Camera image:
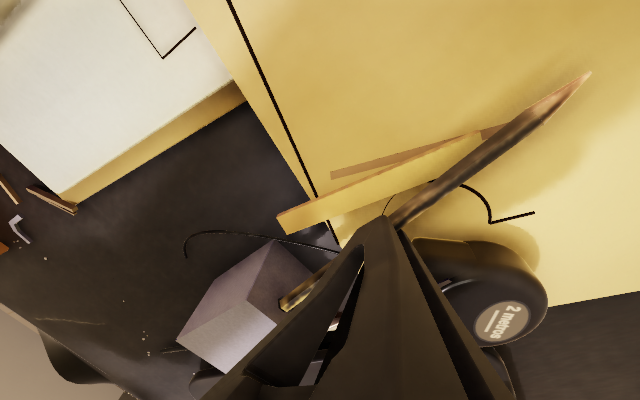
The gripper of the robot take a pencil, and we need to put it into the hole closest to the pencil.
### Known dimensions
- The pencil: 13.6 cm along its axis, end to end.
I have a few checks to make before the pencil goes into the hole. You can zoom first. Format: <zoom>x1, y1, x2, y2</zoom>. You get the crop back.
<zoom>240, 240, 340, 340</zoom>
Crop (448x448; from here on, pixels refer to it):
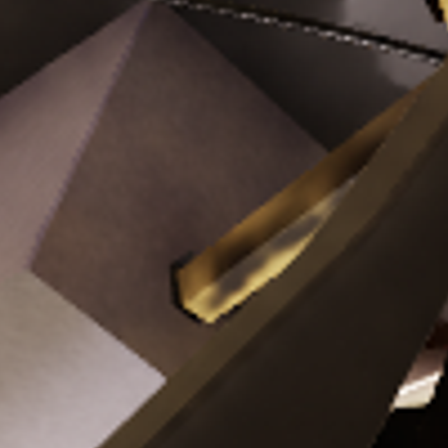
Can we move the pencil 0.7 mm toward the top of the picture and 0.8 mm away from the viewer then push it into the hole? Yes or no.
No. Swing the pencil's tail end 7° toward the bottom of the picture and 3° away from the viewer, pivoting on its leading end. Then make that move, and guide it straight in.
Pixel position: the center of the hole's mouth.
[194, 287]
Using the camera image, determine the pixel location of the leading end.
[202, 290]
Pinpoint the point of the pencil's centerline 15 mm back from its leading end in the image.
[289, 225]
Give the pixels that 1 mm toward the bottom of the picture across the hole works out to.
9.5
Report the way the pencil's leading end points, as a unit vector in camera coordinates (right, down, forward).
[-0.65, 0.62, 0.44]
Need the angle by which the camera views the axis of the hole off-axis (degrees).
47
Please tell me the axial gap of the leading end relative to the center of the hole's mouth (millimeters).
1.6
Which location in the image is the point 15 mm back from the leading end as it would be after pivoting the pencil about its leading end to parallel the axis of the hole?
[301, 239]
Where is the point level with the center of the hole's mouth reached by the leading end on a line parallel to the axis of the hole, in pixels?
[192, 295]
